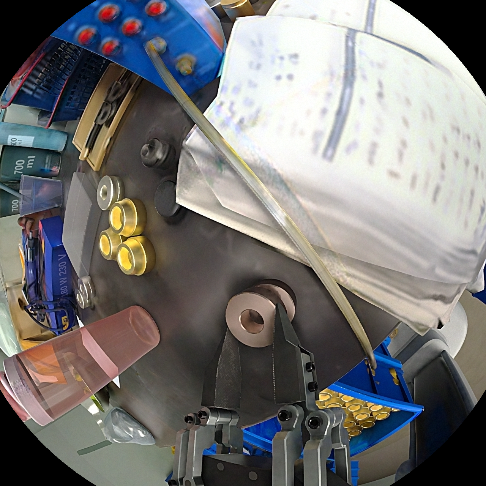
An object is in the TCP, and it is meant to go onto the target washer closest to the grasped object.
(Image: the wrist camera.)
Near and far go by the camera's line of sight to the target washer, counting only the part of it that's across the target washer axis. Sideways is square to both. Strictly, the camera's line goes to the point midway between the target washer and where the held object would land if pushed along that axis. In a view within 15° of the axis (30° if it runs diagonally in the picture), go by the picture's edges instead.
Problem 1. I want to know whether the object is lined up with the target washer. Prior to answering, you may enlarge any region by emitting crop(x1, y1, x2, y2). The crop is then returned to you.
crop(220, 260, 320, 360)
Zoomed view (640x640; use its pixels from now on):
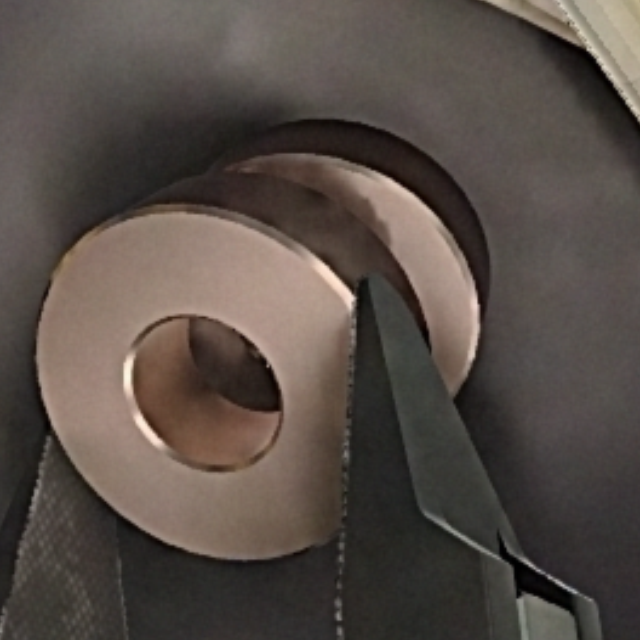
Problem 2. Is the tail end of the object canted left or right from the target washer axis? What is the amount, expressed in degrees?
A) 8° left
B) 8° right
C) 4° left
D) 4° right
A
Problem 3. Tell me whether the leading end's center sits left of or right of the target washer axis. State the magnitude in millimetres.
left, 3 mm
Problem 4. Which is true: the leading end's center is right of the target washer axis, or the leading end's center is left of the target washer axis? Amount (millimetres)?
left, 3 mm
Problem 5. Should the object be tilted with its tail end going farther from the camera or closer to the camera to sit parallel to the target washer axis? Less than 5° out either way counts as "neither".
neither
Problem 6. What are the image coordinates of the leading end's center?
(255, 345)
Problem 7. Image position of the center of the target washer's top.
(306, 316)
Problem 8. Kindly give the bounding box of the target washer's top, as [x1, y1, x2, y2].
[145, 154, 478, 459]
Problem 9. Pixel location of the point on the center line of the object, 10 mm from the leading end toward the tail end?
(216, 381)
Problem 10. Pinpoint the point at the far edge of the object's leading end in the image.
(182, 468)
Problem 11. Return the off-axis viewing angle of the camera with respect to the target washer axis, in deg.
31°
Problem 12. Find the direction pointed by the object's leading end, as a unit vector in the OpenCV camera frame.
[0.47, -0.06, 0.88]
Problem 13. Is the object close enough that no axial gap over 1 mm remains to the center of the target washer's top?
no
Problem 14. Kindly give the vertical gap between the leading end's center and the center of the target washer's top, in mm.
10 mm
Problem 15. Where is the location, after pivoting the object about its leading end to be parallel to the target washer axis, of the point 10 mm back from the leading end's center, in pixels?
(227, 390)
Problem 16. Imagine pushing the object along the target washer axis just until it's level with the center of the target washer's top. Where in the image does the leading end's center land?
(281, 303)
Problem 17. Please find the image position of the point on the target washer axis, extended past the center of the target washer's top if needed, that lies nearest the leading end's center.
(282, 359)
